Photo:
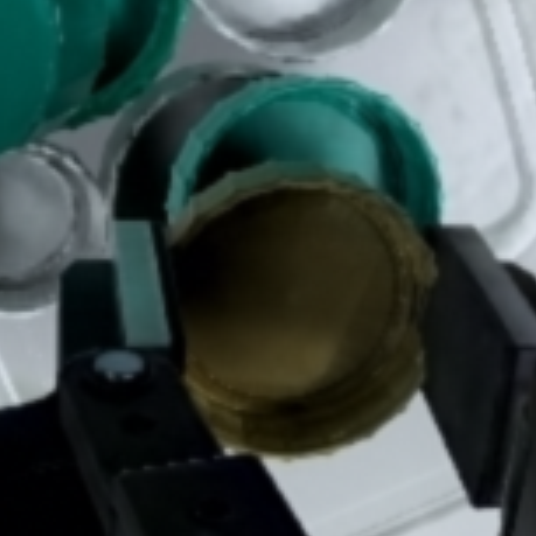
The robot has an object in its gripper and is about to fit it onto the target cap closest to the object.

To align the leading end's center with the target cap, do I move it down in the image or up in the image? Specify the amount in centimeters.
0.8 cm up
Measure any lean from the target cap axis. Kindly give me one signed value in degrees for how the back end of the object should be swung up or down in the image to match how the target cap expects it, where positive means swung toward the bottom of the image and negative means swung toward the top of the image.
-3°
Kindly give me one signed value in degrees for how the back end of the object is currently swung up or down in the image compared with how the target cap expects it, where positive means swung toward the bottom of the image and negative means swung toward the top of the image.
+3°
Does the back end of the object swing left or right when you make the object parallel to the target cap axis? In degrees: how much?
7° right
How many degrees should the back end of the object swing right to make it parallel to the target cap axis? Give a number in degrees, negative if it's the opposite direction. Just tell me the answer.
7
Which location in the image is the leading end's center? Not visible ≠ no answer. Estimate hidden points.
[284, 294]
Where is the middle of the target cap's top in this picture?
[316, 221]
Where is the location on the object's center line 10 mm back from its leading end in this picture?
[296, 322]
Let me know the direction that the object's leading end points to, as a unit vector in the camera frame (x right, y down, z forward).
[0.03, -0.37, 0.93]
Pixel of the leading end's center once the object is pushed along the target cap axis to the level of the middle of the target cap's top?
[270, 277]
